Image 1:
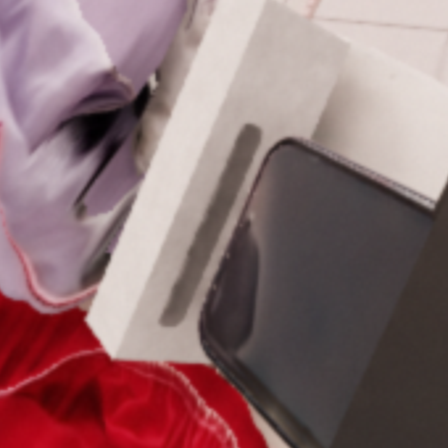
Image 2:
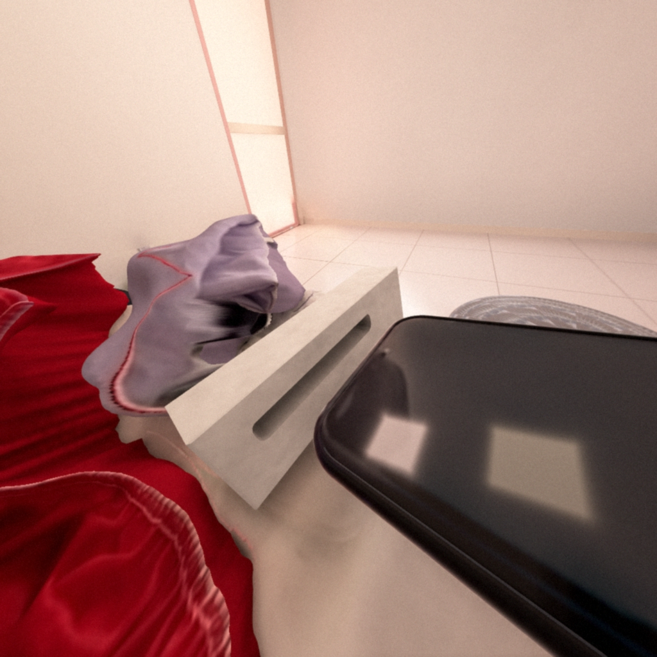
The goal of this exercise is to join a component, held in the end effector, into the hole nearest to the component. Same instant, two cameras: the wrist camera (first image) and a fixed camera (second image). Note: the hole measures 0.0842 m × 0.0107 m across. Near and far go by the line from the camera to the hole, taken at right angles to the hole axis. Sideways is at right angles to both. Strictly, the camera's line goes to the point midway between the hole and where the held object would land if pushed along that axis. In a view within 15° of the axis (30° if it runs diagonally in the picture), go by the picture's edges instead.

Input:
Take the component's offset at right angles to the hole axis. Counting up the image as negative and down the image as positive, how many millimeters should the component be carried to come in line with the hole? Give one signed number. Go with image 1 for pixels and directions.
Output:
+4 mm
